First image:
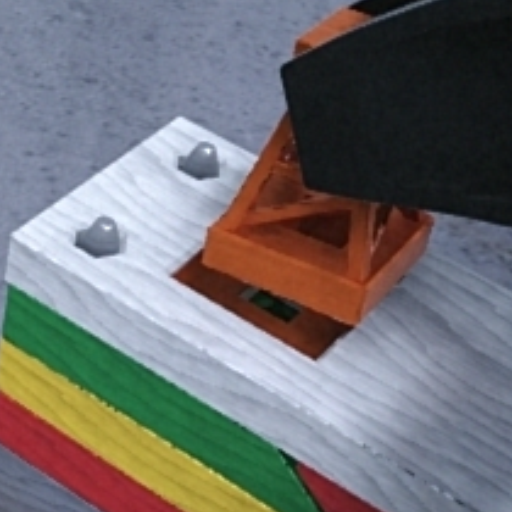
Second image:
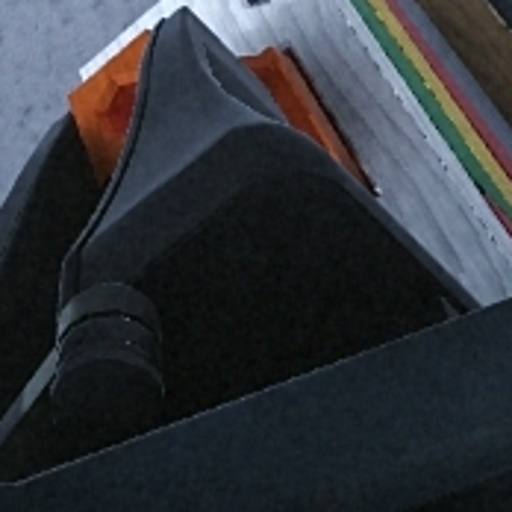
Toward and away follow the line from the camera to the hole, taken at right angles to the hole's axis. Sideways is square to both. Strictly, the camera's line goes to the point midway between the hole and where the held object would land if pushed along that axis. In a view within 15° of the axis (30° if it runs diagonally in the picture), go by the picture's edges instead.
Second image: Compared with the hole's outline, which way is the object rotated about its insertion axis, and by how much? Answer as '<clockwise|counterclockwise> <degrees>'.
counterclockwise 2
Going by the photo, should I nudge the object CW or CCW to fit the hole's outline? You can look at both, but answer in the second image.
Nudge it 2° CW.
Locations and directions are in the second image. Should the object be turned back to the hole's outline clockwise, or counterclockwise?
clockwise
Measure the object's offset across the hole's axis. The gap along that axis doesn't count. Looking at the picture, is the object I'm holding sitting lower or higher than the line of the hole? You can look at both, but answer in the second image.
lower
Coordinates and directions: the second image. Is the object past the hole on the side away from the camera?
No
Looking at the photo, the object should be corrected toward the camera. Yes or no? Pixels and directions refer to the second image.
No
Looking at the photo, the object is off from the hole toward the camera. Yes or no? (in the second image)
Yes
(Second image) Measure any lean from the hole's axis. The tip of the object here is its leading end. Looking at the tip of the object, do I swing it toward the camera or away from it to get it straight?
Away
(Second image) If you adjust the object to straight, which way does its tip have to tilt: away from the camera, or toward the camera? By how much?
Away from the camera, 3 degrees
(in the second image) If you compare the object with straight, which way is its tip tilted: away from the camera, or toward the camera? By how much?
Toward the camera, 3 degrees
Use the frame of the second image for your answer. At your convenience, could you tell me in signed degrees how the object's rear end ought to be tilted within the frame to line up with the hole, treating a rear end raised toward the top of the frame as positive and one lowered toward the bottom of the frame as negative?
-7°
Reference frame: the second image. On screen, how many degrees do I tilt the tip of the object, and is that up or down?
7°, up
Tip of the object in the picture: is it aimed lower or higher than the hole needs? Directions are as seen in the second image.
lower
